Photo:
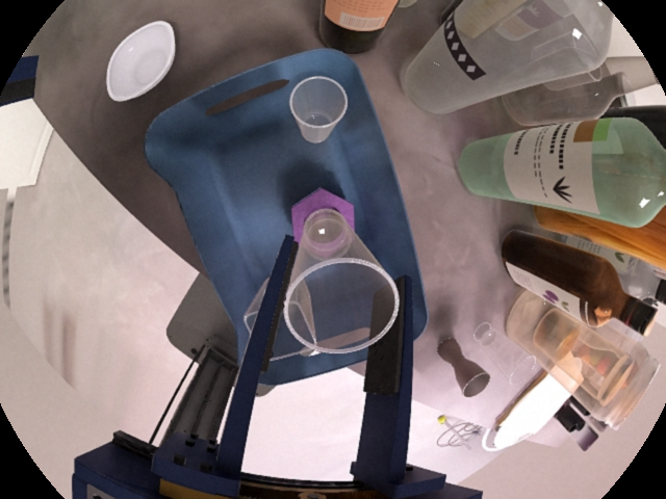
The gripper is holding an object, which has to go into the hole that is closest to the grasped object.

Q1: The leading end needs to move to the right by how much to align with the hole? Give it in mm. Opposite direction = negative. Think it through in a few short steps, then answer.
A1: Leading end at (325, 230), hole at (323, 224)
Gap along the axis ≈ 32.4 mm
Pushed straight in, it lands at (323, 223)
Its miss has a component of 0.0 px to the left
Scale that way ≈ 1.13 px/mm
Offset = 0.0 / 1.13 = 0.0 mm
Answer: 0.0

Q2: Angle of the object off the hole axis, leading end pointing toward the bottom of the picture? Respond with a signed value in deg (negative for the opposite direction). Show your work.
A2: Leading end at (325, 230)
50 mm back along its center line: (331, 256)
If it were straight, that would be at (331, 245)
The difference has a component of 10.7 px toward the bottom of the picture
At about 1.69 px/mm, that's 10.7 / 1.69 = 6.3 mm
Its tail end leans asin(6.3 / 50) = 7° that way, so its leading end points toward the top of the picture
Answer: -7

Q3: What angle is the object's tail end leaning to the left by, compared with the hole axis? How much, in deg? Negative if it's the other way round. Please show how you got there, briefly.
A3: Leading end at (325, 230)
50 mm back along its center line: (331, 256)
If it were straight, that would be at (331, 245)
The difference has a component of 0.2 px to the right
At about 1.74 px/mm, that's 0.2 / 1.74 = 0.1 mm
Its tail end leans asin(0.1 / 50) = 0° that way
Answer: 0
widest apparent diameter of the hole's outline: 40 px
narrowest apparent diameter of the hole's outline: 39 px
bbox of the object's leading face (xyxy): [303, 208, 347, 250]
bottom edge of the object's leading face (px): (325, 250)
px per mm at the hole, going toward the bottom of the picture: 1.1
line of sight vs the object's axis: 18°
